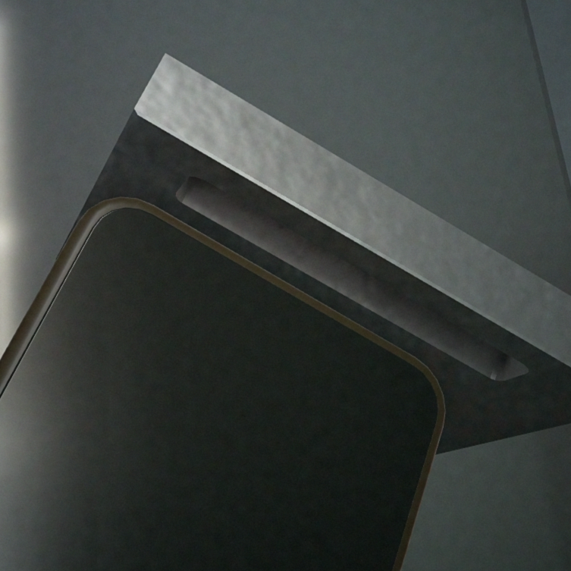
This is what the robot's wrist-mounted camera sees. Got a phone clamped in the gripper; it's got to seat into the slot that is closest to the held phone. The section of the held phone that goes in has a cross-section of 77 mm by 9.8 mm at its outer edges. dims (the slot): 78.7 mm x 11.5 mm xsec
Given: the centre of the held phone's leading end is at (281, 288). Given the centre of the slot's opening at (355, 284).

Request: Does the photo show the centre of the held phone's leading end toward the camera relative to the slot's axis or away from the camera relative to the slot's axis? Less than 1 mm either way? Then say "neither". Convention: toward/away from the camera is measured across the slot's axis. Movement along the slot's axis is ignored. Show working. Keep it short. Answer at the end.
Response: Leading end at (281, 288), slot at (355, 284)
Gap along the axis ≈ 10.0 mm
Pushed straight in, it lands at (299, 245)
Its miss has a component of 16.9 px toward the camera
Scale that way ≈ 2.56 px/mm
Offset = 16.9 / 2.56 = 6.6 mm
So: toward
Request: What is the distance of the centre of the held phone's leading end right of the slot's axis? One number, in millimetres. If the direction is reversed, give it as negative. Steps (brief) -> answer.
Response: Leading end at (281, 288), slot at (355, 284)
Gap along the axis ≈ 10.0 mm
Pushed straight in, it lands at (299, 245)
Its miss has a component of 66.3 px left
Scale that way ≈ 5.18 px/mm
Offset = 66.3 / 5.18 = 12.8 mm
So: -12.8
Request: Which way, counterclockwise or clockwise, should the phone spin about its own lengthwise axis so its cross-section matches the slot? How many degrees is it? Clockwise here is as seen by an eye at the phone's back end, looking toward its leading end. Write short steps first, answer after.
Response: Across its leading end, its midline runs from (125, 197) to (426, 372)
Matched to the slot, that would run from (124, 199) to (428, 372)
So it's rolled about 1° clockwise
So: 1° counterclockwise
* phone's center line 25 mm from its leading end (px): (232, 406)
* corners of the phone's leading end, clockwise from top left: (132, 187), (440, 367), (412, 377), (118, 207)
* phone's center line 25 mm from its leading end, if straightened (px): (232, 406)
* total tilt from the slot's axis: 0°
